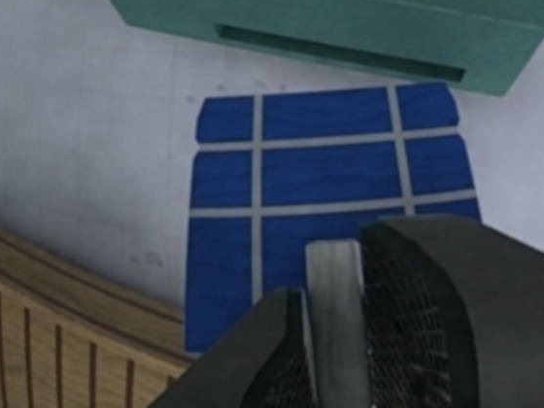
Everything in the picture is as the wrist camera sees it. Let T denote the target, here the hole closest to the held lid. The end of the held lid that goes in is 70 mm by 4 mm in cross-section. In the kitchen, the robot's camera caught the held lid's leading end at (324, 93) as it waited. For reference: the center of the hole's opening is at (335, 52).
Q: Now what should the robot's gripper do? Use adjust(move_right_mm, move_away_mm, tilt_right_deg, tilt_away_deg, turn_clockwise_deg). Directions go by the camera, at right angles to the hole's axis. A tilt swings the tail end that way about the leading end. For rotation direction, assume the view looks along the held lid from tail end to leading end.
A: adjust(0.2, 1.9, -14, 13, 1)
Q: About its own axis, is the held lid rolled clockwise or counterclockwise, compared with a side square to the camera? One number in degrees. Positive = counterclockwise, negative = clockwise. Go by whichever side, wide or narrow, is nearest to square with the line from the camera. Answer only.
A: 1
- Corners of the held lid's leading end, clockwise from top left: (203, 96), (446, 80), (444, 88), (206, 104)
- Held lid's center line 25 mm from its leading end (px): (330, 177)
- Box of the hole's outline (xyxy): [211, 22, 467, 83]
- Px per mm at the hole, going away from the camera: 1.6
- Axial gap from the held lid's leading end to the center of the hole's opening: 13.9 mm
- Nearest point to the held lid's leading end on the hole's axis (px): (324, 96)
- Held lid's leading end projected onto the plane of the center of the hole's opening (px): (335, 49)
